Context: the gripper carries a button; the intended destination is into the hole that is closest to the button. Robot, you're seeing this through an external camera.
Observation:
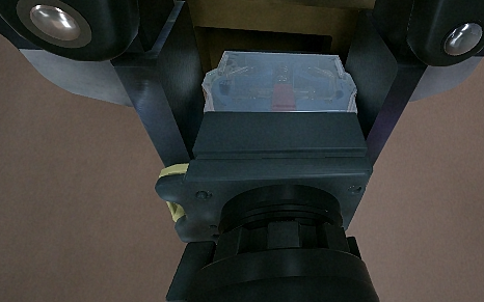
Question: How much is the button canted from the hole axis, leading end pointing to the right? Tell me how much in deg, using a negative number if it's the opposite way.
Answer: 0

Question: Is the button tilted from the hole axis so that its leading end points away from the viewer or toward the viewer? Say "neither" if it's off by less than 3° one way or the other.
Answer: neither

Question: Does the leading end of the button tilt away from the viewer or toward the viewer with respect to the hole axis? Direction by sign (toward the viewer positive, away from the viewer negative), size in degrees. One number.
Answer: 0

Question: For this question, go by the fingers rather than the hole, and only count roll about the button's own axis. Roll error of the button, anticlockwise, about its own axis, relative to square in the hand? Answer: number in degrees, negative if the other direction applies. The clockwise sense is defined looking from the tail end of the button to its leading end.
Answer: 1

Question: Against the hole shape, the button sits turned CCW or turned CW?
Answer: CCW

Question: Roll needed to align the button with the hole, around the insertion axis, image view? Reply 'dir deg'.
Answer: cw 2

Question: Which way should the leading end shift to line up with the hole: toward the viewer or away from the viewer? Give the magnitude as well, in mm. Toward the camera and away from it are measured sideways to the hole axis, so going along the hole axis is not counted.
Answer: 2.3 mm toward

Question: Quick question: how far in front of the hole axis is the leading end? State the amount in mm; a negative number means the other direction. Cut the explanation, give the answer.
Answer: -2.3
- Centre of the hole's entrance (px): [265, 78]
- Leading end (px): [281, 86]
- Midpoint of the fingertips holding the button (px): [280, 149]
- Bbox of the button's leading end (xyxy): [225, 45, 337, 117]
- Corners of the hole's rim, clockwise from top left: [192, 25], [332, 35], [316, 116], [209, 113]

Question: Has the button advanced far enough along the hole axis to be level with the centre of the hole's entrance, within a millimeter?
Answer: Yes
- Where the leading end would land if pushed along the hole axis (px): [281, 84]
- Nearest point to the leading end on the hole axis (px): [265, 80]
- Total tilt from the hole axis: 1°
